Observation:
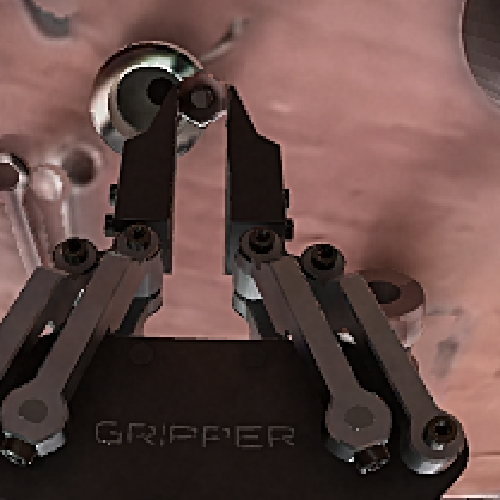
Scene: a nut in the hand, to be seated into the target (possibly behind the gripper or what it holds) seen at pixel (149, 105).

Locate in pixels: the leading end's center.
[201, 100]
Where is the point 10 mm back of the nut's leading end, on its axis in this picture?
[201, 96]
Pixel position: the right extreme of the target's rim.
[191, 105]
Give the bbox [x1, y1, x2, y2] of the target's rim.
[108, 64, 190, 144]
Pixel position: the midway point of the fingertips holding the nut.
[202, 83]
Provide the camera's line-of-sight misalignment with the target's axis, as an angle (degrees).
12 degrees
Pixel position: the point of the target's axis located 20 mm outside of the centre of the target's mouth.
[142, 118]
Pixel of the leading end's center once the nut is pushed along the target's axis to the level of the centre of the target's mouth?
[202, 97]
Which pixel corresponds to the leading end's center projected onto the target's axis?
[147, 108]
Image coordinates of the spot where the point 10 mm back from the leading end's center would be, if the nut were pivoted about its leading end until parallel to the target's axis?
[200, 106]
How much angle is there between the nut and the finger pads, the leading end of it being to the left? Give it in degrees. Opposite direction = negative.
0
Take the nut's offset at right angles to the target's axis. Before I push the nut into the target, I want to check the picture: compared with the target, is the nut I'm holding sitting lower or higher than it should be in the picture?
higher
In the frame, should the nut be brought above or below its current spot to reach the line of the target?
Below
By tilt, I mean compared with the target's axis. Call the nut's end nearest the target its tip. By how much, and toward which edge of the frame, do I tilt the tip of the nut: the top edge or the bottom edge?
16° toward the top edge
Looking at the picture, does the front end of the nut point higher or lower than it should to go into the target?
lower
